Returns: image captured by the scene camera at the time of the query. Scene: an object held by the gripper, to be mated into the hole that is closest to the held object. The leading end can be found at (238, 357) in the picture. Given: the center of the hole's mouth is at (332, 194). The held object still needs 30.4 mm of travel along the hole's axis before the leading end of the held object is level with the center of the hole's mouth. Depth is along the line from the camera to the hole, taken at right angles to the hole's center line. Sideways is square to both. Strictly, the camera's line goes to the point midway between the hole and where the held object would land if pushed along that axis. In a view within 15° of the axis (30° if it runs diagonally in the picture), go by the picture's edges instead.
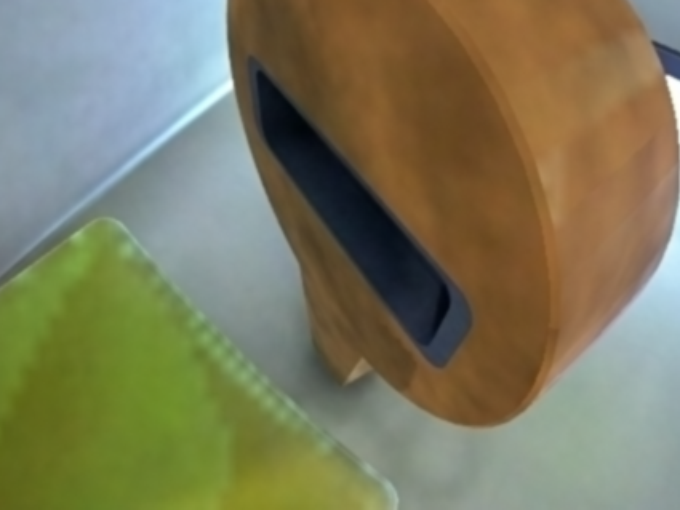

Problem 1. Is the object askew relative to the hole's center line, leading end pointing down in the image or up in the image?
Up
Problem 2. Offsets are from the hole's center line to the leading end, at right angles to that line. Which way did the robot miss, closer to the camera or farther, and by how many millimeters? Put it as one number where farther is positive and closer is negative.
-11 mm
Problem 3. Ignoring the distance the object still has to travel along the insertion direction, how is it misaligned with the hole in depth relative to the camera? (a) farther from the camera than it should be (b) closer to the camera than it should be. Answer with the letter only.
b
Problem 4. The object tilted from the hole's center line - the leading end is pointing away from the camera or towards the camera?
Away
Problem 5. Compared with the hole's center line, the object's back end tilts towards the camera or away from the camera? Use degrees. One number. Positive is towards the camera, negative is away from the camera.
6.3
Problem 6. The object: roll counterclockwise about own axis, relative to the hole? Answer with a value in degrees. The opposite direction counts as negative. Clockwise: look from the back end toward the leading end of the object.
-1.1
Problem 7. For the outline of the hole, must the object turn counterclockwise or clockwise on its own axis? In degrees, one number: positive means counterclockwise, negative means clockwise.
1.1
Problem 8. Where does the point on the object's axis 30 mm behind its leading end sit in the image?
(97, 470)
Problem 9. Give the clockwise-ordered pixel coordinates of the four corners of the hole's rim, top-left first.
(254, 62), (456, 294), (425, 353), (263, 138)
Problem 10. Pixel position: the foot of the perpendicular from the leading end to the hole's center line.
(190, 257)
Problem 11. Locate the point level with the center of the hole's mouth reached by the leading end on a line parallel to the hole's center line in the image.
(397, 276)
